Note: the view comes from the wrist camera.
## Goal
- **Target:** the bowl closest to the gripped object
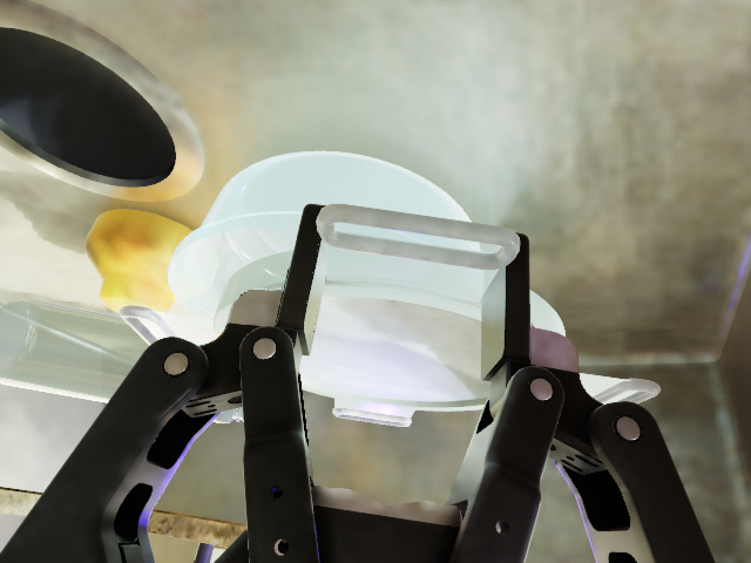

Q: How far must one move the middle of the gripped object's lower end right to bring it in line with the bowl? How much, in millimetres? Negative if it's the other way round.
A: -26.1
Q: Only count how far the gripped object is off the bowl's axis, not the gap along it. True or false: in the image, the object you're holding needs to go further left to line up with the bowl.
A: True
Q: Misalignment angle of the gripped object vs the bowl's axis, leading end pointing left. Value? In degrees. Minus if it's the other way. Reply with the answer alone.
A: 0
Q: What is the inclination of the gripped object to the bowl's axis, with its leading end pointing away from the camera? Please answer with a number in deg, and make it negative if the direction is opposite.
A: 0
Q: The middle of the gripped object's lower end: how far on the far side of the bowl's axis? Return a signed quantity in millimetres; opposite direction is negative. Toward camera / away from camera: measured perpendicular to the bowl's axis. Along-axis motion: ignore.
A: +5.0
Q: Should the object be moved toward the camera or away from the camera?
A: toward the camera
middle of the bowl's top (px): (335, 308)
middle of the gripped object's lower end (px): (388, 337)
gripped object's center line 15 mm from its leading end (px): (384, 368)
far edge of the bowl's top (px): (333, 358)
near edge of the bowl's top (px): (338, 214)
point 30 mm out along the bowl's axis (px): (323, 371)
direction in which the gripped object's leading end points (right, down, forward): [0.13, -0.87, 0.48]
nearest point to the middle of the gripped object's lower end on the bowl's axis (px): (332, 324)
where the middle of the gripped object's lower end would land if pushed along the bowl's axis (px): (390, 321)
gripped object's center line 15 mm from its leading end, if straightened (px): (384, 368)
